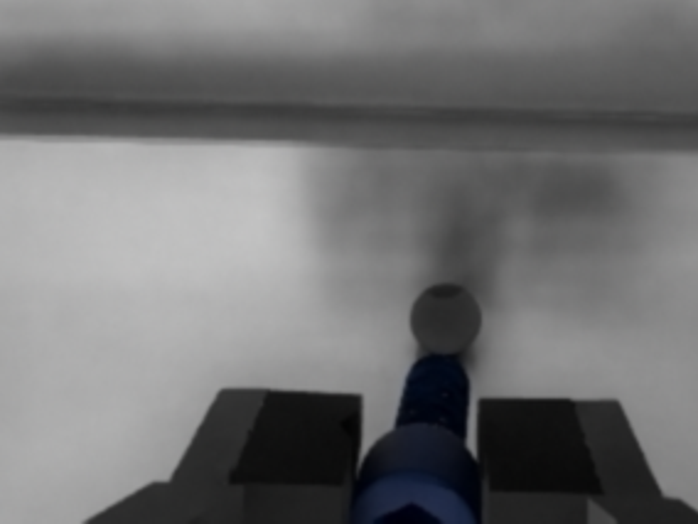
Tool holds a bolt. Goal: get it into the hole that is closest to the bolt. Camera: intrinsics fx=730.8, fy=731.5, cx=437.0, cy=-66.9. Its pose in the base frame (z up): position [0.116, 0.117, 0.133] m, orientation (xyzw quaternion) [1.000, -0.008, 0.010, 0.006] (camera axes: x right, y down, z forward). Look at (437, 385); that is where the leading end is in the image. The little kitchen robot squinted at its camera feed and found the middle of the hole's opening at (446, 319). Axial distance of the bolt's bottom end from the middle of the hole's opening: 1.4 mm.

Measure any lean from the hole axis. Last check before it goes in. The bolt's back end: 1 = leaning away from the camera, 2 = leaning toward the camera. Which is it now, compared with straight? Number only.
2

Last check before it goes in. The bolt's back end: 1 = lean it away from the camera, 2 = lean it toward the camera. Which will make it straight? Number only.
1

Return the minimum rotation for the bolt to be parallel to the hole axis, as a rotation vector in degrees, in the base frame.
[6, 6, 0]

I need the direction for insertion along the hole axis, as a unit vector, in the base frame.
[0.00, 0.00, -1.00]

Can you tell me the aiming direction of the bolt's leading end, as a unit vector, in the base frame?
[0.10, -0.11, -0.99]

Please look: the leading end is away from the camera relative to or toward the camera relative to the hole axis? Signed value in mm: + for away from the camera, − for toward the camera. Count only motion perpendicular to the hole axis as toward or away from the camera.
8

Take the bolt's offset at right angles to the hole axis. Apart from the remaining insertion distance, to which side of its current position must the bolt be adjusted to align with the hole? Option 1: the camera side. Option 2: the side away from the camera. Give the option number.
1
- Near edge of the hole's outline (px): (444, 284)
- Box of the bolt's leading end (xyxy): [405, 350, 470, 420]
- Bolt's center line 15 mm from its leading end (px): (426, 458)
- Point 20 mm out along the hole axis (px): (452, 425)
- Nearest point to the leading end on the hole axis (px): (446, 325)
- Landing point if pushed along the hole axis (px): (437, 378)
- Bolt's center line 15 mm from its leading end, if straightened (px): (440, 474)
